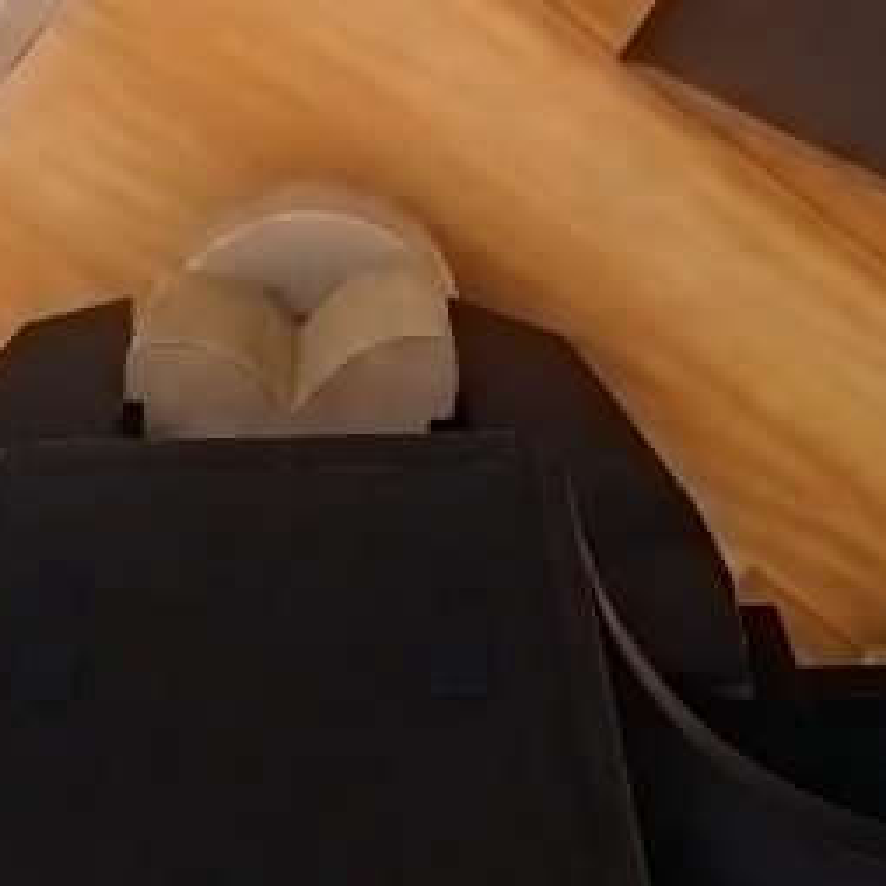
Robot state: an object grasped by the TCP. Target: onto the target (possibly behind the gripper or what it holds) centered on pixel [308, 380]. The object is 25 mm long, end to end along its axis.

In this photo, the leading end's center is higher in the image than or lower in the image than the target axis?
lower

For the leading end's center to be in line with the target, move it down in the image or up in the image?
up

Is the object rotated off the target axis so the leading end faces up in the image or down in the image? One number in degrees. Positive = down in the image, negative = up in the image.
-4

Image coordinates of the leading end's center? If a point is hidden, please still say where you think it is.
[300, 411]

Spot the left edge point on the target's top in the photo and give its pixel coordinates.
[139, 381]

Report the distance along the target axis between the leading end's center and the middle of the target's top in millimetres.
Unclear from nearly end-on: roughly 0 to 8 mm. A side view would settle it.

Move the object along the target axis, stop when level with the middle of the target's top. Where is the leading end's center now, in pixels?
[302, 402]

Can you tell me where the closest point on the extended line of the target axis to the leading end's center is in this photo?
[307, 389]

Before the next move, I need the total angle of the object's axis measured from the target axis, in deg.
4
